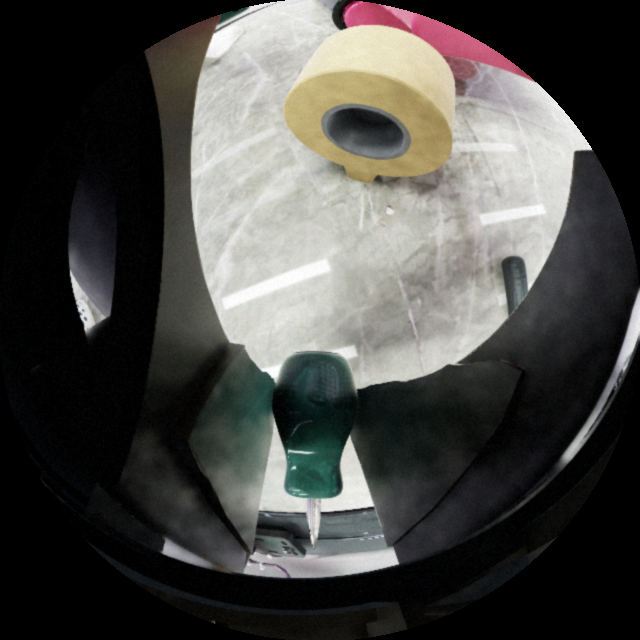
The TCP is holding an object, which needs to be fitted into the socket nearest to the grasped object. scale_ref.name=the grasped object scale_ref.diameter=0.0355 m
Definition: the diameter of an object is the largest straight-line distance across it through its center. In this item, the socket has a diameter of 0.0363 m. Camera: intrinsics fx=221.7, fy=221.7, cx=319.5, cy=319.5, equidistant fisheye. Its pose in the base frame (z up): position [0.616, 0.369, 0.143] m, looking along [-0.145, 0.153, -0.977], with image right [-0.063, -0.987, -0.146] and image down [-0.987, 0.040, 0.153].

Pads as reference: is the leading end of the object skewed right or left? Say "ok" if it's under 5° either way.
ok
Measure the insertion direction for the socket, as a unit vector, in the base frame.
[0.94, -0.34, 0.00]
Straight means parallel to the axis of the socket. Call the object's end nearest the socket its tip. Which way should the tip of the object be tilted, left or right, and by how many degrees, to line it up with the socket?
Right, 15 degrees
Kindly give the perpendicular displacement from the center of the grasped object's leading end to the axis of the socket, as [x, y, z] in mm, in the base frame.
[2.3, 6.4, 0.4]
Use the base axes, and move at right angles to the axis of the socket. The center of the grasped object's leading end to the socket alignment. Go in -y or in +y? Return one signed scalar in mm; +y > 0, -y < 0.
6.4
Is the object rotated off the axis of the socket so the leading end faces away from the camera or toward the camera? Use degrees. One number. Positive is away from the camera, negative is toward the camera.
29
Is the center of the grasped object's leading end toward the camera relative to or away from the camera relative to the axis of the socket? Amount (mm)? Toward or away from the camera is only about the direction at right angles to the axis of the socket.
Toward, 0.3 mm
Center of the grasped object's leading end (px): (316, 352)
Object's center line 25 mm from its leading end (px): (315, 411)
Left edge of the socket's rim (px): (326, 125)
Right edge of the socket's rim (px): (403, 147)
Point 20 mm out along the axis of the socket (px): (354, 167)
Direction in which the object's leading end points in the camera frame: [0.02, -0.96, 0.29]
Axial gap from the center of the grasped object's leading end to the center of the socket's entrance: 101.9 mm
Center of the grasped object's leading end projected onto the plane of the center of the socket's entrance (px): (379, 138)
